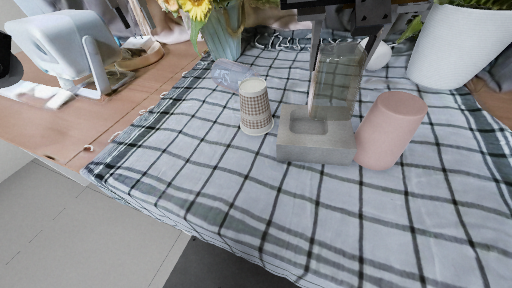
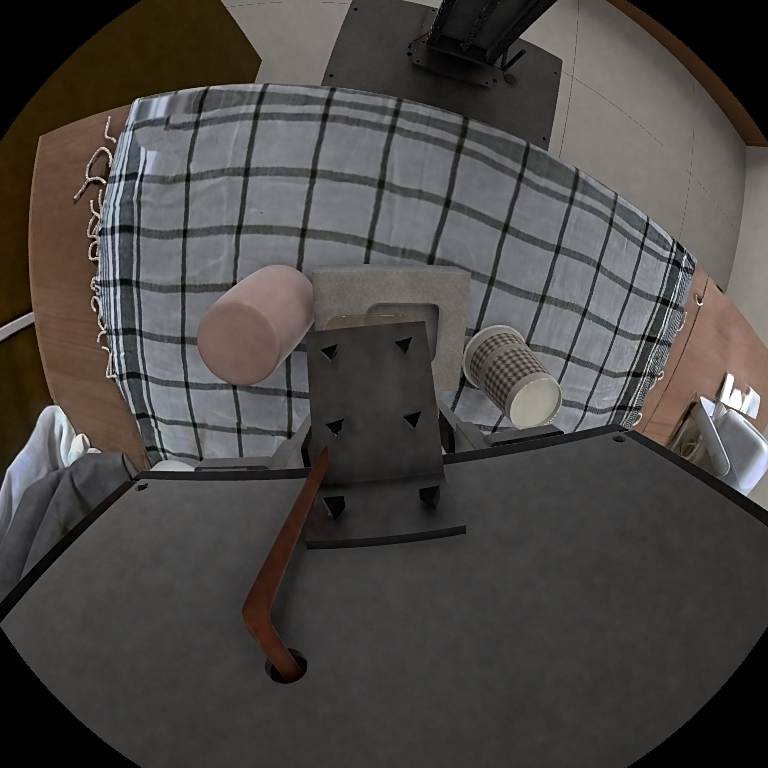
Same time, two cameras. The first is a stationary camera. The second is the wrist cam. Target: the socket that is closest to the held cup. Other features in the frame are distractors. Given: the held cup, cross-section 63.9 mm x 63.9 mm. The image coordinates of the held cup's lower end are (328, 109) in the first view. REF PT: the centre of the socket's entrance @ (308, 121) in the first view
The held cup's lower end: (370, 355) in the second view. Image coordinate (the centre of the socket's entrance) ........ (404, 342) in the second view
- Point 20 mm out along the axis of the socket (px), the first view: (309, 112)
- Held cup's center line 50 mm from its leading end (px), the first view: (334, 79)
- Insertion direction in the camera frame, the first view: [0.09, 0.65, 0.76]
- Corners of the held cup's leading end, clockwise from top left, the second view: (322, 315), (416, 312), (412, 389), (330, 393)
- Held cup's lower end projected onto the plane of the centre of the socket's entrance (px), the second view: (369, 341)
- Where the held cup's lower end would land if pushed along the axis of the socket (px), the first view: (324, 122)
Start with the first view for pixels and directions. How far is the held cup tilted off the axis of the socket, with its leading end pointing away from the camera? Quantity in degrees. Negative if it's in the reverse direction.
-5.1
